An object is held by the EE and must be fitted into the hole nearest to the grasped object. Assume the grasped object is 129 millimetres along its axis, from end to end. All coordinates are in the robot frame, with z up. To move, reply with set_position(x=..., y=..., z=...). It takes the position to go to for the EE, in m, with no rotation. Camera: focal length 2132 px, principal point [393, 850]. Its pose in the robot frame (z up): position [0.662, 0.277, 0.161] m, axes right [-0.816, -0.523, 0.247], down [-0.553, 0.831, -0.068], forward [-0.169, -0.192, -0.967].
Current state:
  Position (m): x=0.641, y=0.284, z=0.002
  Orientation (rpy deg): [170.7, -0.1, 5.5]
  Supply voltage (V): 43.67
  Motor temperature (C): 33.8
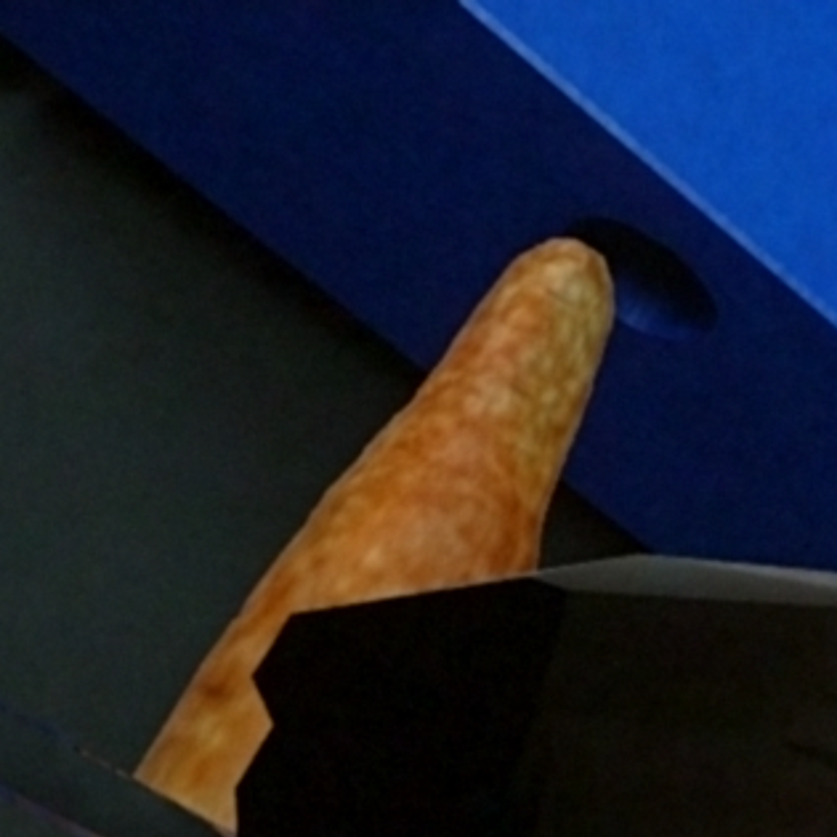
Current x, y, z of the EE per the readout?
x=0.641, y=0.284, z=0.002
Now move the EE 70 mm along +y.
set_position(x=0.641, y=0.354, z=0.002)
